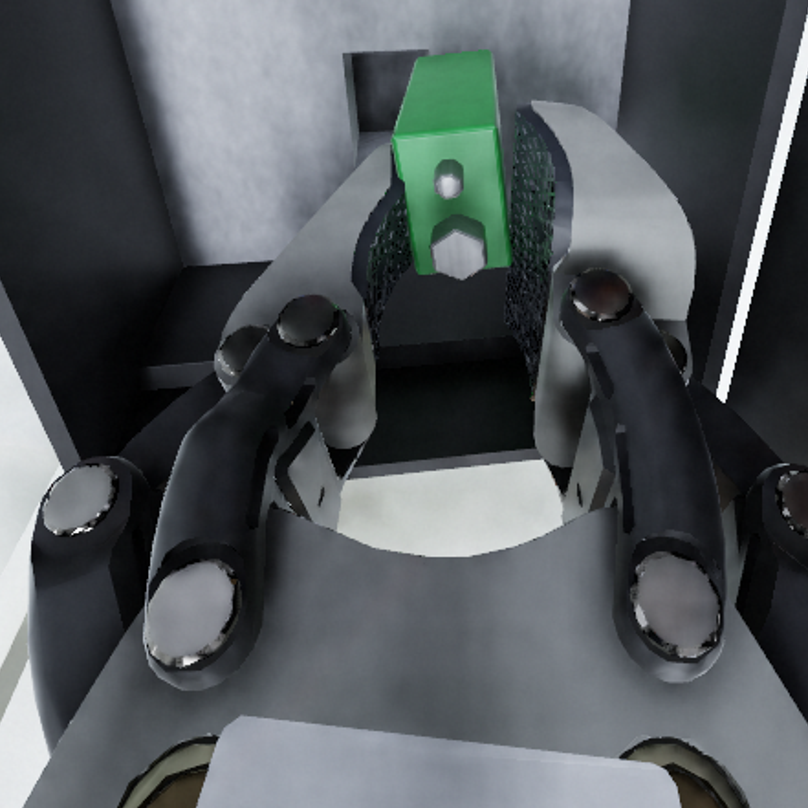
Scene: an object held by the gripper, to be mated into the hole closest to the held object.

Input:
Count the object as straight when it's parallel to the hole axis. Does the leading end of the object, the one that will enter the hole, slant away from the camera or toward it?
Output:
away
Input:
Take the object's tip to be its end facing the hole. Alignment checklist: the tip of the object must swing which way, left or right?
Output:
left
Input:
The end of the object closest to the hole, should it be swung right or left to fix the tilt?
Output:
It should be swung left.
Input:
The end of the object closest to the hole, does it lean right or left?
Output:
It leans right.
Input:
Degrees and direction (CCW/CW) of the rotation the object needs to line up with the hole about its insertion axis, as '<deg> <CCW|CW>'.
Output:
6.1 CW
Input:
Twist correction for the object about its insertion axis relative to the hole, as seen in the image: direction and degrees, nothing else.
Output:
clockwise 6.1°
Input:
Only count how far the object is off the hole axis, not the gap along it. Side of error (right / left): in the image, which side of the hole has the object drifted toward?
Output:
Right
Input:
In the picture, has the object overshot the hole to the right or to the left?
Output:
It has overshot to the right.
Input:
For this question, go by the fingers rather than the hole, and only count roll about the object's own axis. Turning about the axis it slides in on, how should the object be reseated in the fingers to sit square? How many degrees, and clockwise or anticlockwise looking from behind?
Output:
6.6 degrees clockwise
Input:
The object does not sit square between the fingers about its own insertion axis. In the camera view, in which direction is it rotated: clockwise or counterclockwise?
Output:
Counterclockwise
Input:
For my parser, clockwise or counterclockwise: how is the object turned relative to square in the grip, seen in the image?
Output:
counterclockwise
